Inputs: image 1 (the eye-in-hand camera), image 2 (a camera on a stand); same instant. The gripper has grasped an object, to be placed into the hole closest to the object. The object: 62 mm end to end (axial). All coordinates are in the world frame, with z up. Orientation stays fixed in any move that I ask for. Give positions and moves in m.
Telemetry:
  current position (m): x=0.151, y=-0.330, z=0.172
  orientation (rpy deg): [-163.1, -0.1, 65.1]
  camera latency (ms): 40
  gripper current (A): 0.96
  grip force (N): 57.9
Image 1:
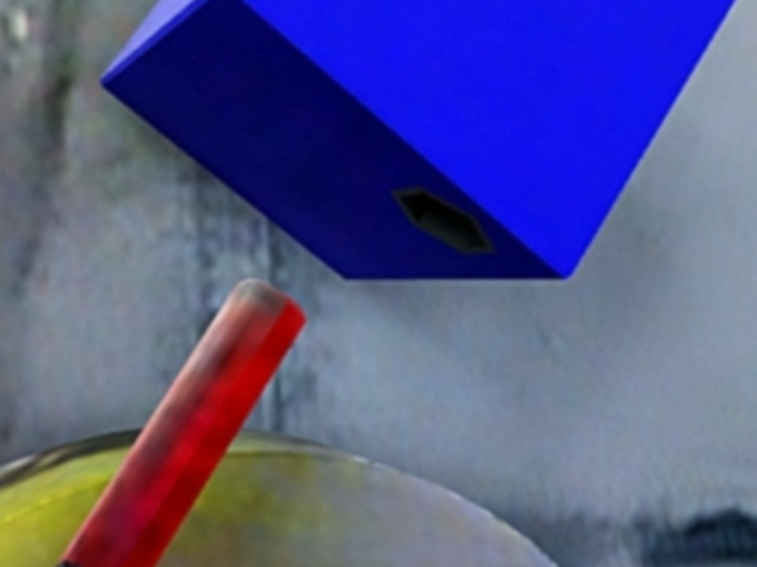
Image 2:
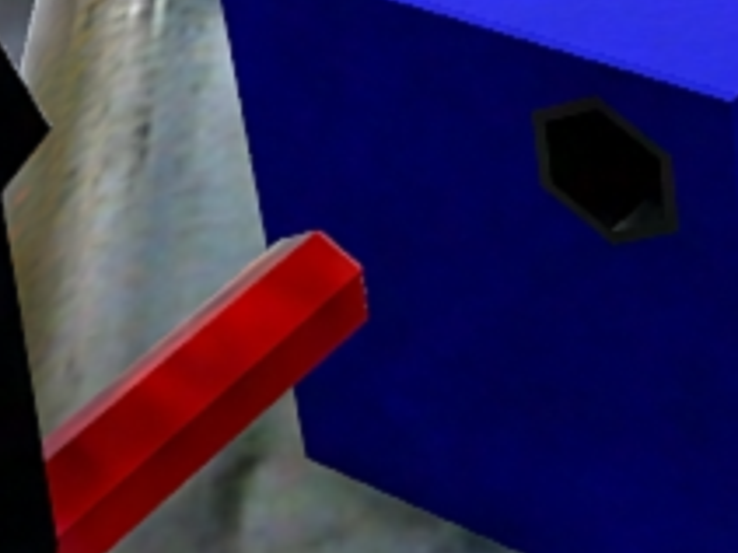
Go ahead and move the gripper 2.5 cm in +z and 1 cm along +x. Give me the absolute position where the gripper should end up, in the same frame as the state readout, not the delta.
x=0.161, y=-0.330, z=0.197
